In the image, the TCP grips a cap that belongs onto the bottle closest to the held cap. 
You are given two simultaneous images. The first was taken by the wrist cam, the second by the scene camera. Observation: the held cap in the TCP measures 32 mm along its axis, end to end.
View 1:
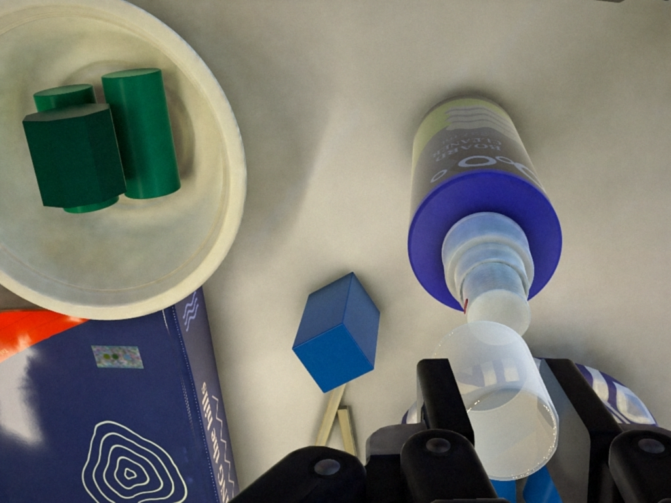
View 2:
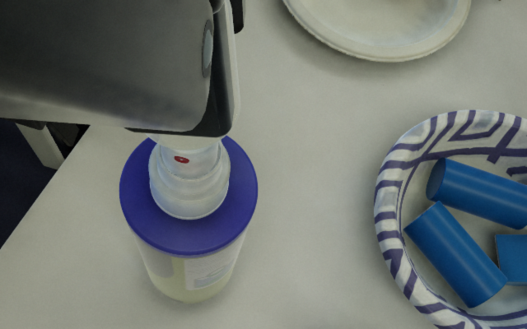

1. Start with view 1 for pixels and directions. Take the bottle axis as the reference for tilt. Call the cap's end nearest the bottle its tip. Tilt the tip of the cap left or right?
Right
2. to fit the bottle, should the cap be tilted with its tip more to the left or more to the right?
right
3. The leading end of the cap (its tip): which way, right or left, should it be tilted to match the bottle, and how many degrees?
Right, 6.9°
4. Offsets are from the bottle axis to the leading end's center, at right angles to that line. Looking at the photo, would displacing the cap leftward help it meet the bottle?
No
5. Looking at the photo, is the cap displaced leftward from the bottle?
Yes
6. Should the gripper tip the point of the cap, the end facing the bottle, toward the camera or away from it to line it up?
Toward the camera
